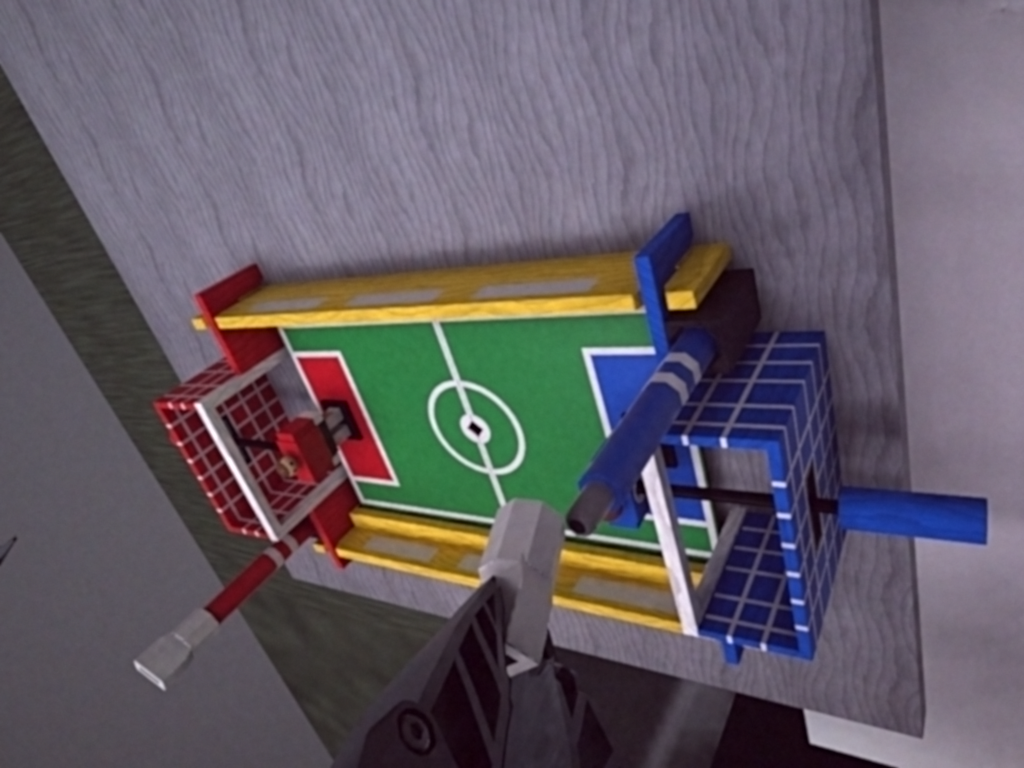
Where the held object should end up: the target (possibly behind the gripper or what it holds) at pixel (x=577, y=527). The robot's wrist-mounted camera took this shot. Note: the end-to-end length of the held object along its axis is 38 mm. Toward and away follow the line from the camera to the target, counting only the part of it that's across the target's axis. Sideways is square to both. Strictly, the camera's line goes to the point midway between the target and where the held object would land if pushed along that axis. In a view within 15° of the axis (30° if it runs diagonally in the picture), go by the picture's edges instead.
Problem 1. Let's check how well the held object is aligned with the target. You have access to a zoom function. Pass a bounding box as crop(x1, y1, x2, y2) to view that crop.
crop(460, 460, 660, 660)
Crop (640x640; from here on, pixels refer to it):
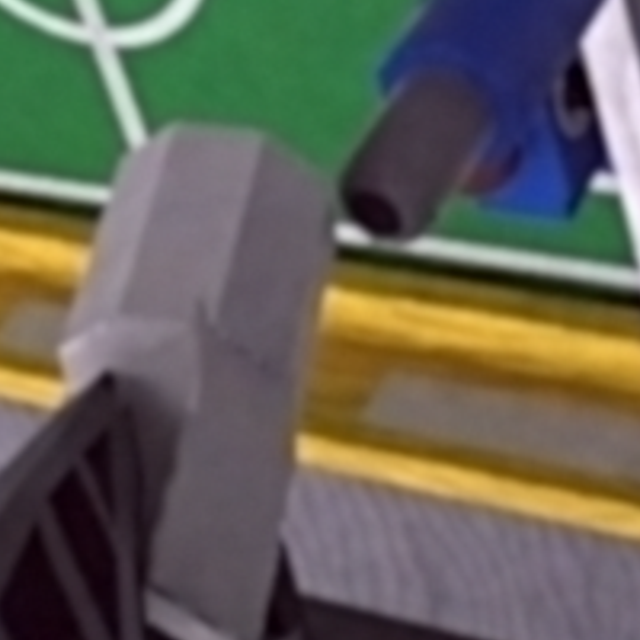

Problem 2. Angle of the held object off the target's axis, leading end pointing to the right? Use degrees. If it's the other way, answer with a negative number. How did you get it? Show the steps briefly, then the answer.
Leading end at [230, 196]
20 mm back along its center line: [168, 421]
If it were straight, that would be at [92, 385]
The difference has a component of 83.4 px to the right
At about 14.76 px/mm, that's 83.4 / 14.76 = 5.7 mm
Its back end leans asin(5.7 / 20) = 17° that way, so its leading end points to the left
Final answer: -17

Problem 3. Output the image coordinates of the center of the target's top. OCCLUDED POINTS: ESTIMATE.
[376, 214]

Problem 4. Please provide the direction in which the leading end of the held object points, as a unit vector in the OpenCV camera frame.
[0.23, -0.63, 0.74]

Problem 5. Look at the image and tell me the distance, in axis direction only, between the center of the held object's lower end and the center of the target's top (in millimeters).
5.6 mm

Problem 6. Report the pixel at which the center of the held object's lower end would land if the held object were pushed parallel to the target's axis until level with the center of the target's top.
[265, 148]
